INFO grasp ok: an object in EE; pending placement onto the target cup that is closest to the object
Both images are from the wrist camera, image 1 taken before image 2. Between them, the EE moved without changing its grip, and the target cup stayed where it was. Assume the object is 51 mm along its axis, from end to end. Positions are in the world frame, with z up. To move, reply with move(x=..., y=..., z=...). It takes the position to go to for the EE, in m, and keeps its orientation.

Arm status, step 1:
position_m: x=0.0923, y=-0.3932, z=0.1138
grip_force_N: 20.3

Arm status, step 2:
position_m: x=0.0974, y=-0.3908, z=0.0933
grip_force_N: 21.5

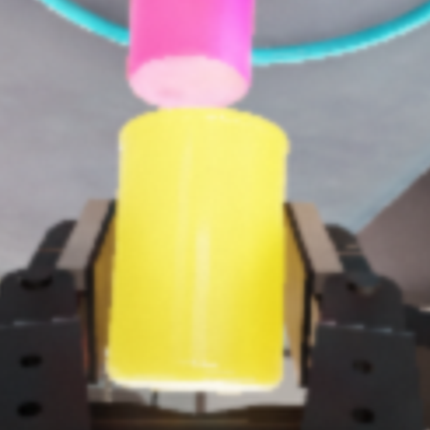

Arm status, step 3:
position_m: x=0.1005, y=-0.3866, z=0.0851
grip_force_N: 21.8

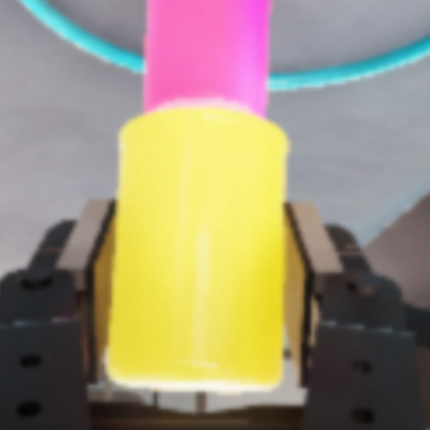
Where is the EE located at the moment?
x=0.1005, y=-0.3866, z=0.0851
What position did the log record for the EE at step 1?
x=0.0923, y=-0.3932, z=0.1138
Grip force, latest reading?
21.8 N
